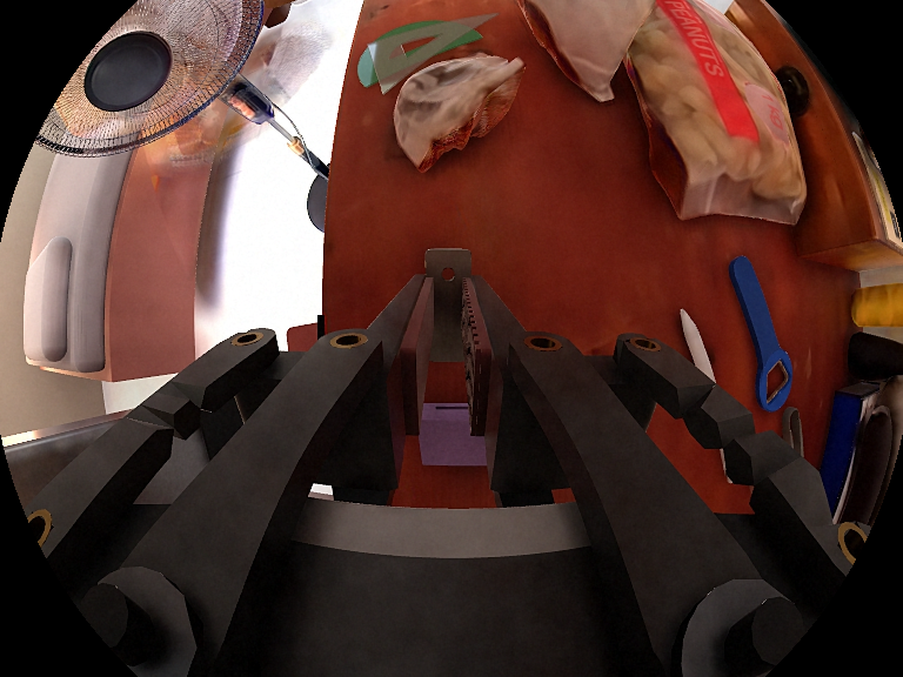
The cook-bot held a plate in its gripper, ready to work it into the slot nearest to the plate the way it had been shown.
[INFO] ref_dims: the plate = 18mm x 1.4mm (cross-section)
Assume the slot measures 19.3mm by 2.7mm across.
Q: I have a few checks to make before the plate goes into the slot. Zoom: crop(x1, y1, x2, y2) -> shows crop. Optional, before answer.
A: crop(330, 150, 620, 440)
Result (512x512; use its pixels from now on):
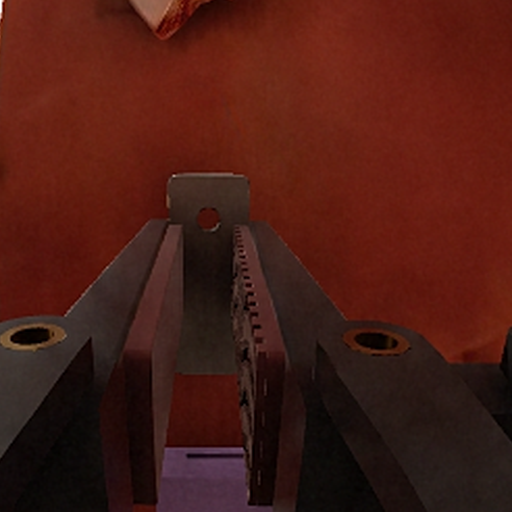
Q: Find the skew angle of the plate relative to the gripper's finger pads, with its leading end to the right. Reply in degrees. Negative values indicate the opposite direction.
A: 0
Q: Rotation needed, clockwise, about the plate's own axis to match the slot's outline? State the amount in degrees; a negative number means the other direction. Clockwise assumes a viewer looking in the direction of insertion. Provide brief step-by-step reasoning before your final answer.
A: Across its leading end, its midline runs from [172, 374] to [242, 373]
Matched to the slot, that would run from [172, 372] to [243, 375]
So it's rolled about 6° anticlockwise
So: +6
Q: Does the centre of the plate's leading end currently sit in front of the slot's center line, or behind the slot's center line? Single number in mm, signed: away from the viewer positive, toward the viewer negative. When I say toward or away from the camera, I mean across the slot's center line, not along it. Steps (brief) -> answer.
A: Leading end at [207, 373], slot at [221, 456]
Gap along the axis ≈ 25.7 mm
Pushed straight in, it lands at [212, 461]
Its miss has a component of 4.9 px toward the viewer
Scale that way ≈ 2.05 px/mm
Offset = 4.9 / 2.05 = 2.4 mm
So: -2.4
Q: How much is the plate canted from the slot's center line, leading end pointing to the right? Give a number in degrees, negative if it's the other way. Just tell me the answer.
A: -3
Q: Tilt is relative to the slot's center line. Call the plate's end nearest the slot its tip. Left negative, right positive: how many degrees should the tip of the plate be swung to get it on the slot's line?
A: 3°
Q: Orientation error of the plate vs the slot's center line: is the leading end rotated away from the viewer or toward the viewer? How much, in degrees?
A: 1° away
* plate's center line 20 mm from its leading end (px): [207, 295]
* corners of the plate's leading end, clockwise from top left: [172, 372], [242, 372], [243, 374], [171, 375]
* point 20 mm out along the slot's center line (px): [217, 389]
